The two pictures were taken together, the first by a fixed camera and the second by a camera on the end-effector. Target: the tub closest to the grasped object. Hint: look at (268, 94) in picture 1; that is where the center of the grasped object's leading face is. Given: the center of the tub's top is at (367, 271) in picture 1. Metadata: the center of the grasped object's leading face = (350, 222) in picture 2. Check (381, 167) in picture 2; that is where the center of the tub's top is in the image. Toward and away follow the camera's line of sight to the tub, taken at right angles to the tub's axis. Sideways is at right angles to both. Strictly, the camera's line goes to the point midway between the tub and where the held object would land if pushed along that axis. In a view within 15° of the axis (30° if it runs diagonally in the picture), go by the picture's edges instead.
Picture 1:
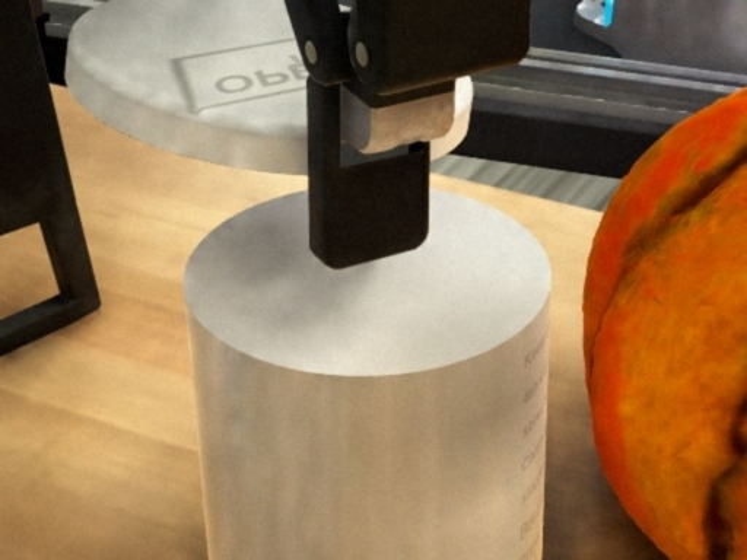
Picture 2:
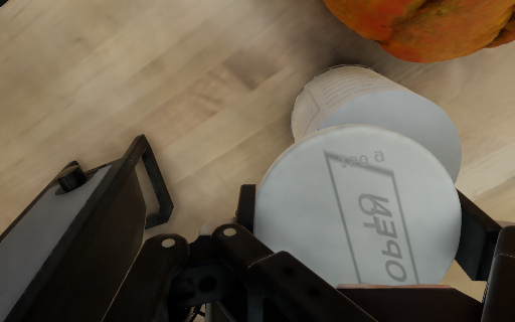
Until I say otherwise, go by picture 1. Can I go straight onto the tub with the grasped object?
Not yet. Tilt the grasped object's tail end 9.8° left and 5.4° closer to the camera, pivoting on its leading end. Shift the grasped object 18 mm right and 14 mm closer to the camera. Then push it straight on.
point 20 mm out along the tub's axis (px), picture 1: (364, 182)
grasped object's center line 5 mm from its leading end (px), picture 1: (271, 70)
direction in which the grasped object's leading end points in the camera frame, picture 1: [-0.15, 0.89, 0.43]
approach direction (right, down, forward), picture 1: [0.02, 0.85, 0.53]
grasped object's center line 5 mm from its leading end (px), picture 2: (353, 226)
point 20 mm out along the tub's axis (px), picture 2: (395, 186)
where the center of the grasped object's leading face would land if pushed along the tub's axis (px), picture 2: (336, 186)
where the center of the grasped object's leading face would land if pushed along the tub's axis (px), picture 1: (276, 238)

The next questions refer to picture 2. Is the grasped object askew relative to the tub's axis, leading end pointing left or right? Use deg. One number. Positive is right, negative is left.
-5.4

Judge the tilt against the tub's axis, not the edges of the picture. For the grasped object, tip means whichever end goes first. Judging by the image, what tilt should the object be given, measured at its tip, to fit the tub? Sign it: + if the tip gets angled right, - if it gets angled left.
5.4°

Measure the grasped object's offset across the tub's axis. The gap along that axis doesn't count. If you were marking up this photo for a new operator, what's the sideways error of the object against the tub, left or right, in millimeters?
Left, 23 mm

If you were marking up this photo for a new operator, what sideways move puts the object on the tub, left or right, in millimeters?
Right, 23 mm
